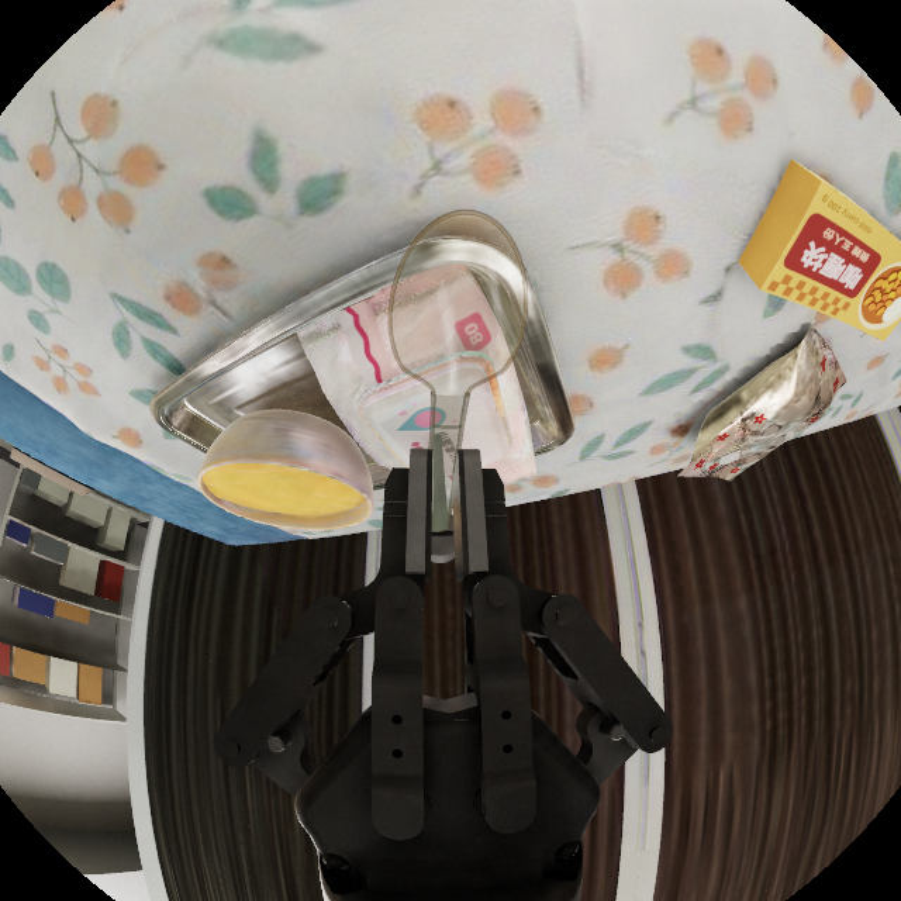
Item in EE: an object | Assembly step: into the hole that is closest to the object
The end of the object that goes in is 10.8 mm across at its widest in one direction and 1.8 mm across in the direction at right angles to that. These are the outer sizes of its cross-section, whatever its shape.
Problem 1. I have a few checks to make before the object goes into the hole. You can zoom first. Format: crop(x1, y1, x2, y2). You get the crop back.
crop(350, 430, 500, 580)
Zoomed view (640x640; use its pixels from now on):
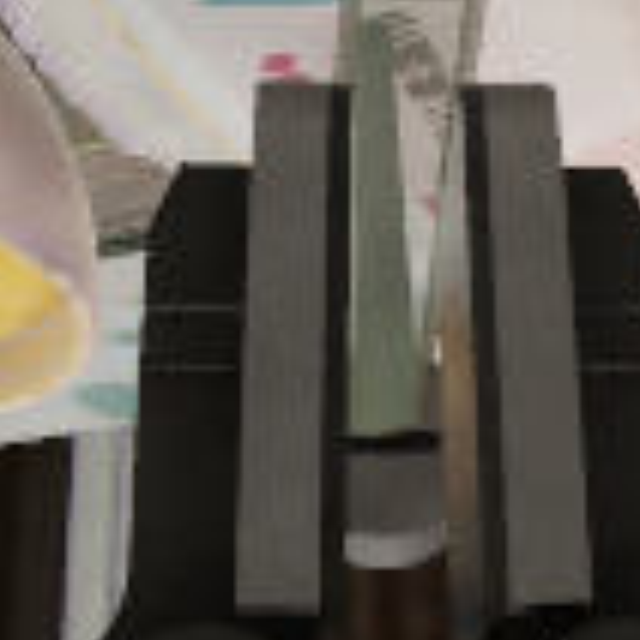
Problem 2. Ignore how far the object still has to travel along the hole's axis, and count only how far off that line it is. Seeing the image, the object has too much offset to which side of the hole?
The left
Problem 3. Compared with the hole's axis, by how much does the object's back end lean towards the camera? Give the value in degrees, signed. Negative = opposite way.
-7
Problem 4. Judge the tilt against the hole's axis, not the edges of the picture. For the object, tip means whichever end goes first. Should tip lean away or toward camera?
away
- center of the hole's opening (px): (388, 441)
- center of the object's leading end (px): (368, 432)
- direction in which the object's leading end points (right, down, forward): [-0.07, 0.58, 0.81]
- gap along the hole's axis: 2 mm
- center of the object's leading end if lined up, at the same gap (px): (388, 437)
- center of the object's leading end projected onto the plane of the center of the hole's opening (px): (367, 436)
